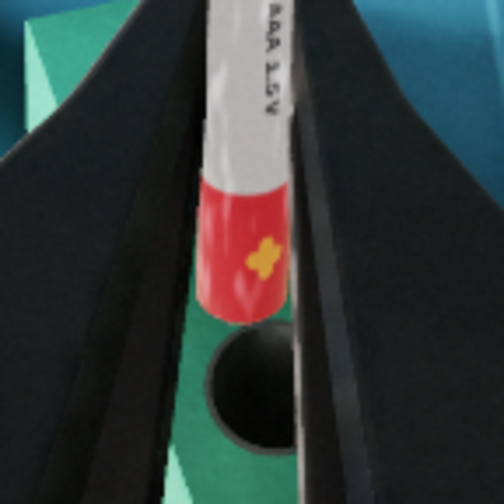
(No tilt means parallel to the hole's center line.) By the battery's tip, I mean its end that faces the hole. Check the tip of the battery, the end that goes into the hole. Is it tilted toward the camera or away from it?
Toward the camera

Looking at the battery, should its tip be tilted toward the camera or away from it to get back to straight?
away

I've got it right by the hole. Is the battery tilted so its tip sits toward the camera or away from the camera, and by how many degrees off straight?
Tip toward the camera, 10°

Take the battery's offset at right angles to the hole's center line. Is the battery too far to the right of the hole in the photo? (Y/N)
N

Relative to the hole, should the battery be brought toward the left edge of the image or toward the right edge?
It should be brought toward the right edge.

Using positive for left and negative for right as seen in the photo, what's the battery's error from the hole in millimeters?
+4.2 mm
